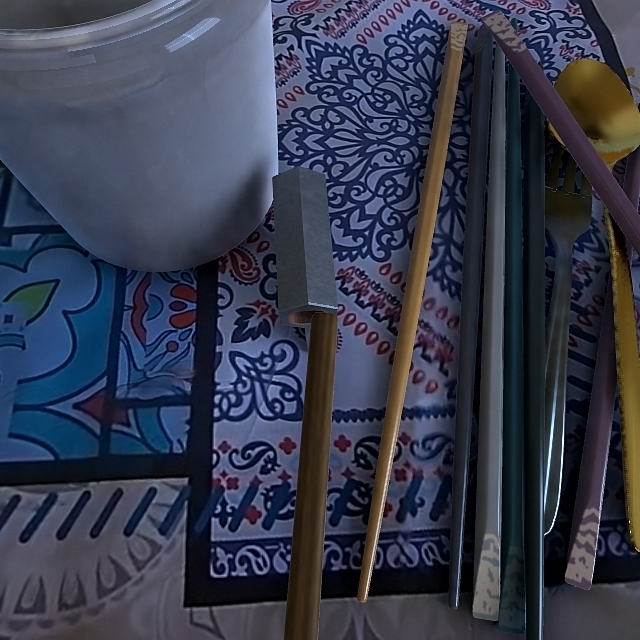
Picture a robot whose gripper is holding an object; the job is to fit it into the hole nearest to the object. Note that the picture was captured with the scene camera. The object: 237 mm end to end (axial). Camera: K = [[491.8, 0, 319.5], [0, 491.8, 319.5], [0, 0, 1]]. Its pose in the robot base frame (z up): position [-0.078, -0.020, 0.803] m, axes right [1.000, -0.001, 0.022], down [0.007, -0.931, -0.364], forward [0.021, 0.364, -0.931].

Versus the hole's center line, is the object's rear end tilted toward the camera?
Yes
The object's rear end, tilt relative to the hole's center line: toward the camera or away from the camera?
Toward
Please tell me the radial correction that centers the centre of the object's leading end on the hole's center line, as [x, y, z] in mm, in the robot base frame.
[-4.2, -0.3, -8.1]
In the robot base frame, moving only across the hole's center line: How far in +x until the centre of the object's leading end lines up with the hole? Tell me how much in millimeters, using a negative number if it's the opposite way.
-4
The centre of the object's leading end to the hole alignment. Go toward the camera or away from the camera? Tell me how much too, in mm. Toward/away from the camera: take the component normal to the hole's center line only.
Away, 8 mm
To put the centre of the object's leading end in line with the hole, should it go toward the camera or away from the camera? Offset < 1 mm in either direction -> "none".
Away
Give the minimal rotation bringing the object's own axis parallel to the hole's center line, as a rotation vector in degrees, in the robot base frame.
[4, 0, 8]
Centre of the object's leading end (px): (324, 316)
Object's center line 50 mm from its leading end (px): (309, 517)
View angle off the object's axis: 64°
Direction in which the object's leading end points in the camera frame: [0.07, -0.90, 0.43]
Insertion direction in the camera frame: [-0.07, -0.93, 0.36]
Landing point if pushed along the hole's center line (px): (323, 305)
